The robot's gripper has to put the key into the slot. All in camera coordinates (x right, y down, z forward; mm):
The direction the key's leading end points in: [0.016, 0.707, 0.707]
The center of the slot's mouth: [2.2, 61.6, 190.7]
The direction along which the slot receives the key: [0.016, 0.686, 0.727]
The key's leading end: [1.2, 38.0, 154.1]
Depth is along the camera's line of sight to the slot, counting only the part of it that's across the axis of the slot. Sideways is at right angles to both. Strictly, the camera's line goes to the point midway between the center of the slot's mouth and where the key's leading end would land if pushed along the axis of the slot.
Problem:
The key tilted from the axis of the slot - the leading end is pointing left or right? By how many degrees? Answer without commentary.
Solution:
0°

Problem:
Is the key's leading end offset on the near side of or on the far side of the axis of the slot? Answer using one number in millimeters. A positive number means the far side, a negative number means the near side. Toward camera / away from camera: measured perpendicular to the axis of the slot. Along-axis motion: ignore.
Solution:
-8.0

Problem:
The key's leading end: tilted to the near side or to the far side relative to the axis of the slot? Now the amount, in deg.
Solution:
Near side, 2°
